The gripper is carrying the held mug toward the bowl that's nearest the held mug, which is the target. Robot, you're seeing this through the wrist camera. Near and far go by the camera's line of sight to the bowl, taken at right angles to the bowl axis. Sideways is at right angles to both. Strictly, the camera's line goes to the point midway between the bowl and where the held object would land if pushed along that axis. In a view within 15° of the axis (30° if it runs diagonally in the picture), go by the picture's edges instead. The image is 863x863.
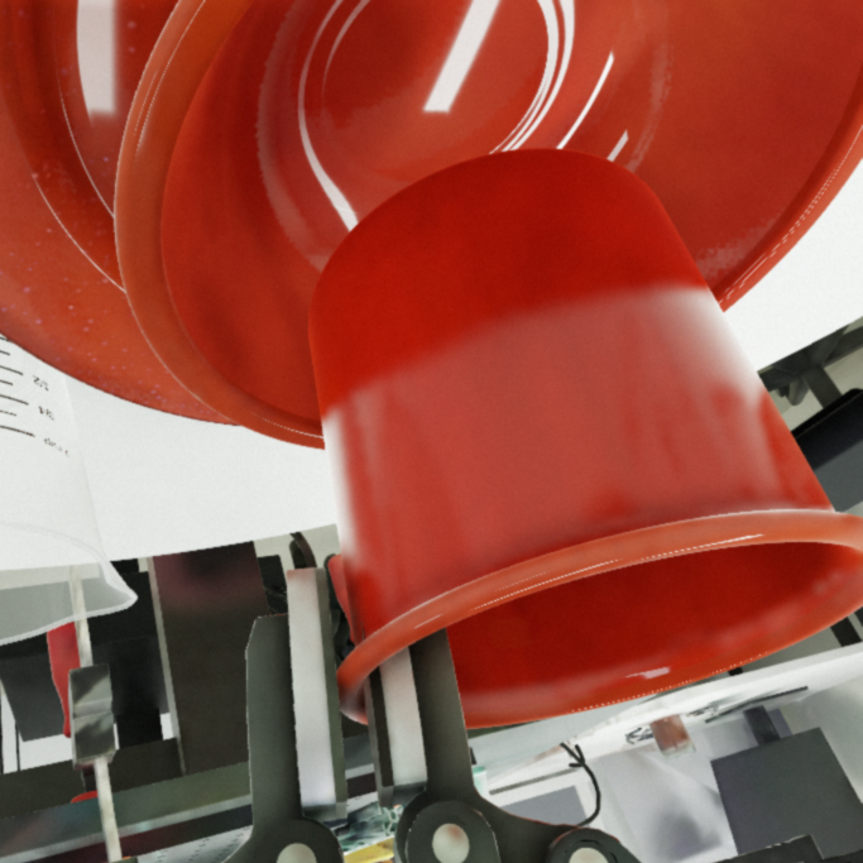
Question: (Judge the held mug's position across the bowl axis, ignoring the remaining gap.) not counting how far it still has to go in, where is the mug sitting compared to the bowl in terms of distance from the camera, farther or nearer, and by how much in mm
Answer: farther, 5.3 mm
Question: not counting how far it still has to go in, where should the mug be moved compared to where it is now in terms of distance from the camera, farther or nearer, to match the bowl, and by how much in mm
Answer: nearer, 5.3 mm
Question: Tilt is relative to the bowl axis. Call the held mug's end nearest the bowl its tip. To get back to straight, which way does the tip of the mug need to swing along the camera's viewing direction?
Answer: Toward the camera
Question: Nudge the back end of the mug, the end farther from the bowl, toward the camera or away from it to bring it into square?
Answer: Away from it
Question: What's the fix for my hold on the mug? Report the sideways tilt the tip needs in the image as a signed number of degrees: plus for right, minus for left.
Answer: -5°
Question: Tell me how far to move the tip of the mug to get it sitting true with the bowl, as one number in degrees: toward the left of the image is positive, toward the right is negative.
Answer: 5°
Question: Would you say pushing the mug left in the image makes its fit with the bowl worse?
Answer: Yes
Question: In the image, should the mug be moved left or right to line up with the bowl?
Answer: Right
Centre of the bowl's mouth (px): (516, 239)
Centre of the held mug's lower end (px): (485, 303)
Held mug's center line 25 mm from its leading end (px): (515, 392)
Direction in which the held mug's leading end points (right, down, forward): [-0.17, -0.85, 0.49]
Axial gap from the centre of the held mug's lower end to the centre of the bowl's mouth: 7.1 mm
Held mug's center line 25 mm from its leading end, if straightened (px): (526, 391)
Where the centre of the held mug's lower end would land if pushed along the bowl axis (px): (474, 280)
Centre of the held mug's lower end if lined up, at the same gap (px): (528, 263)
